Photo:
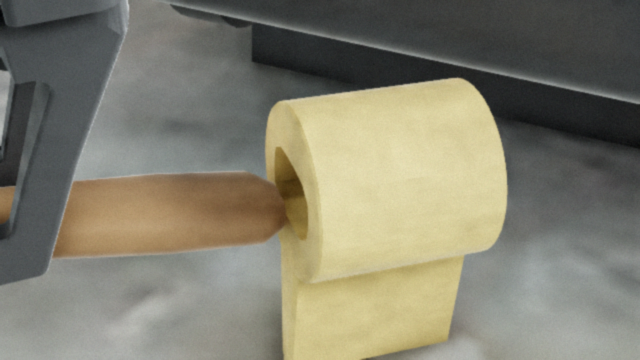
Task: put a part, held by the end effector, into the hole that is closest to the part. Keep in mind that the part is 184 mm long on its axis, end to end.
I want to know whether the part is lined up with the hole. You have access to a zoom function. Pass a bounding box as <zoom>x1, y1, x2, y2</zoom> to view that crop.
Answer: <zoom>0, 0, 360, 360</zoom>
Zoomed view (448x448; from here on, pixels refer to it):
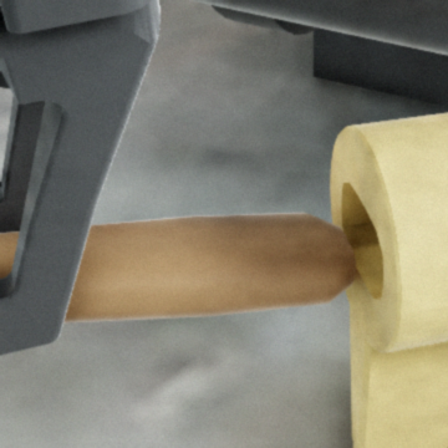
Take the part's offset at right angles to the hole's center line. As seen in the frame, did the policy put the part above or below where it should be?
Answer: Below
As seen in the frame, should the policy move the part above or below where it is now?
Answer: Above
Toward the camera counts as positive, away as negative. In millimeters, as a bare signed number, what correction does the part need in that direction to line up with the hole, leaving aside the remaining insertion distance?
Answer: 12
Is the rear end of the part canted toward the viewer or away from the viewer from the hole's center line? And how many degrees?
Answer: 5° toward
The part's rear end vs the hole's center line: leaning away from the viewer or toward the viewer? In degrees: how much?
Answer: 5° toward
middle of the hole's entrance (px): [361, 240]
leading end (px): [344, 254]
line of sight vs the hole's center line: 75°
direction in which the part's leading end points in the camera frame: [0.93, -0.06, 0.36]
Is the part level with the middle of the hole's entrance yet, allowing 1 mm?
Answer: yes
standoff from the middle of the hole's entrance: 1 mm
